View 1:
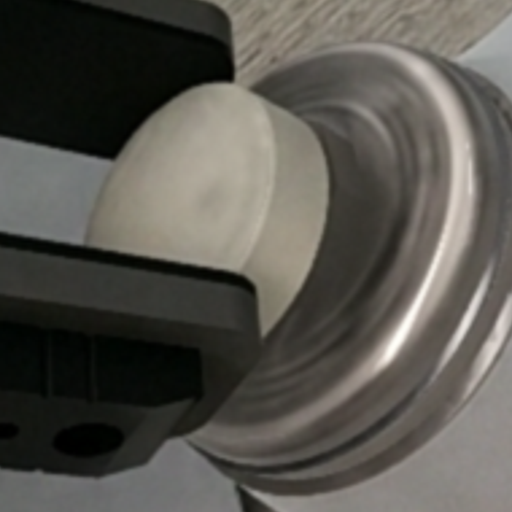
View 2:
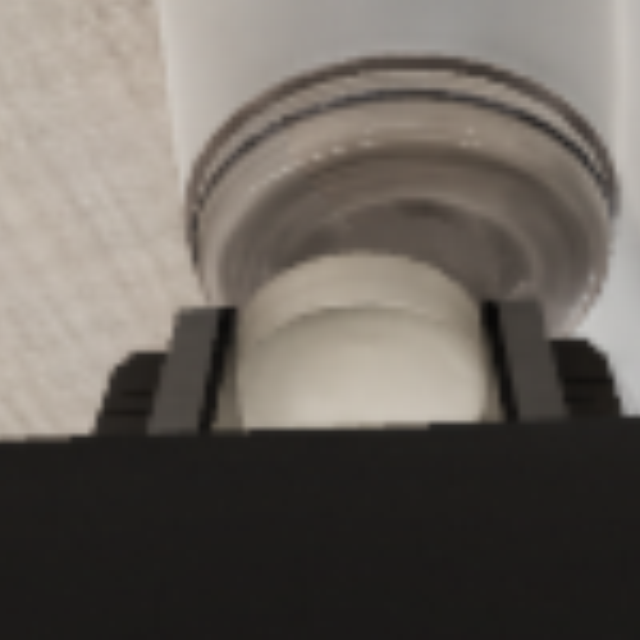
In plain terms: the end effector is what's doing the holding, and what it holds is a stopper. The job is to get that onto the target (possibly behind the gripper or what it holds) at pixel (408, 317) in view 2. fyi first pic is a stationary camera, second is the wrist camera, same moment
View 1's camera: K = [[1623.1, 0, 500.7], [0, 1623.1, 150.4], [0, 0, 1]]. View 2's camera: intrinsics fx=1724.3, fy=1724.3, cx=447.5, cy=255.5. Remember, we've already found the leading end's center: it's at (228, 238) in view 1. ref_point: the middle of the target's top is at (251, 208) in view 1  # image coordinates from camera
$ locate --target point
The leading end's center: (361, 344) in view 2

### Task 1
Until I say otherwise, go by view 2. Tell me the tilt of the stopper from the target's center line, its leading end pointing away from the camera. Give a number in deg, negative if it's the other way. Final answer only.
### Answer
5
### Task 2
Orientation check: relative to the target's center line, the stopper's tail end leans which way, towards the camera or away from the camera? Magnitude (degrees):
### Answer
Towards, 5°
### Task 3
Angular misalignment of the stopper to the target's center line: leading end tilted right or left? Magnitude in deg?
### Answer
0°
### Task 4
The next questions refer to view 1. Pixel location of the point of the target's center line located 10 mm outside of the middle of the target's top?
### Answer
(190, 171)
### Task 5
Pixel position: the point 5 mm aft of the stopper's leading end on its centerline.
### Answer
(193, 221)
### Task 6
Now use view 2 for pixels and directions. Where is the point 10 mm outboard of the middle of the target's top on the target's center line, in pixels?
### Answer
(412, 381)
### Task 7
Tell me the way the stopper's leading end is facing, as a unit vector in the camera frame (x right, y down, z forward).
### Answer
[-0.05, -0.68, 0.73]
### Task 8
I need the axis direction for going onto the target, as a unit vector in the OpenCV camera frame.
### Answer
[-0.06, -0.74, 0.67]
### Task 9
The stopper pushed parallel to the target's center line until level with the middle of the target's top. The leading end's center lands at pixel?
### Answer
(360, 318)
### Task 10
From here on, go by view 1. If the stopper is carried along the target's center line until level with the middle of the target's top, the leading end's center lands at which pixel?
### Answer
(253, 252)
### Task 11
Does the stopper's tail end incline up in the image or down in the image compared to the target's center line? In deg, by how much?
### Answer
Down, 4°
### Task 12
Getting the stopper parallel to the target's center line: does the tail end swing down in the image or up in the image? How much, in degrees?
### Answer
Up, 4°
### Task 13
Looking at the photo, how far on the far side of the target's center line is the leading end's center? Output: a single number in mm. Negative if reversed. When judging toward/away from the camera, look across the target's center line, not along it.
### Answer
-4.3
